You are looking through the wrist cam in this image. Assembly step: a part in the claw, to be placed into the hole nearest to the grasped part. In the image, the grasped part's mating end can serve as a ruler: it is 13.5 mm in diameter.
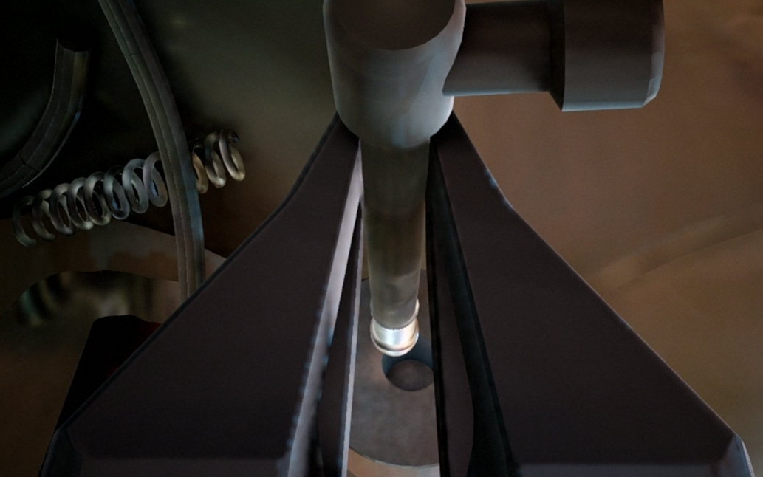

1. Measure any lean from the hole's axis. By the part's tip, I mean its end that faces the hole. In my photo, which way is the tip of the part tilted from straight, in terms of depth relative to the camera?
Away from the camera
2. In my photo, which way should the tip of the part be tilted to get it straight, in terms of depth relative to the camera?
Toward the camera
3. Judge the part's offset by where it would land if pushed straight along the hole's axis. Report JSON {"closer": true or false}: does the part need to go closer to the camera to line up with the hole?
{"closer": true}
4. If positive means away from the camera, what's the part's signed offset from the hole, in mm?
+5.7 mm
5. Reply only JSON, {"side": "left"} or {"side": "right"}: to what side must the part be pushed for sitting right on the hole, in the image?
{"side": "right"}
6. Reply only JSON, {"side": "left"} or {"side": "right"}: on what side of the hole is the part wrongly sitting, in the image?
{"side": "left"}
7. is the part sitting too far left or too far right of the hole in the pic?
too far left
